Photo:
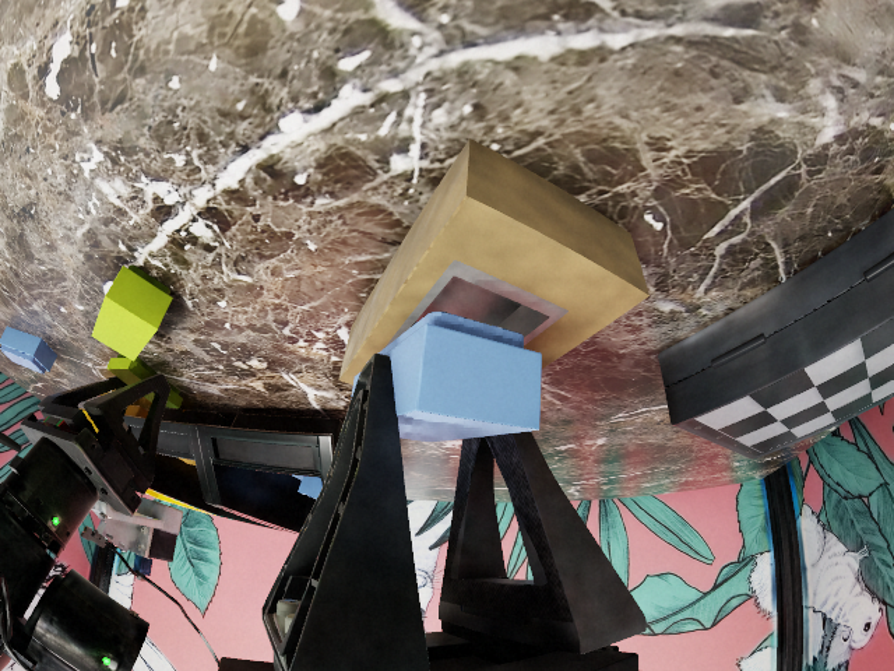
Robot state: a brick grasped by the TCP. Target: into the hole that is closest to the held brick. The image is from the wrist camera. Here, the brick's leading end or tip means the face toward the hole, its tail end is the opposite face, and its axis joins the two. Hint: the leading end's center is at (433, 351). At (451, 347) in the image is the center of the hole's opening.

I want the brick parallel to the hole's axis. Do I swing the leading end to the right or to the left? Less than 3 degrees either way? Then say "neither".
neither
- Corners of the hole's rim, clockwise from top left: (453, 275), (550, 316), (450, 393), (375, 370)
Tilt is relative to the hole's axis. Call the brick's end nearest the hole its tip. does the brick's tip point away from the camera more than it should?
no
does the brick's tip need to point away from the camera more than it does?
yes
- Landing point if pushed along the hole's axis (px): (437, 315)
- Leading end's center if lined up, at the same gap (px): (449, 380)
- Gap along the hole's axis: 13.2 mm
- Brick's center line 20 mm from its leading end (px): (426, 418)
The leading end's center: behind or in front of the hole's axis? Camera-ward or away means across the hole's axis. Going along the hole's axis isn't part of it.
In front
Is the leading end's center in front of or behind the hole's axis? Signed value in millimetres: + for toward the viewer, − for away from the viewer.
17.9
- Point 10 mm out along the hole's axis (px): (449, 372)
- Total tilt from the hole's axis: 13.8 degrees
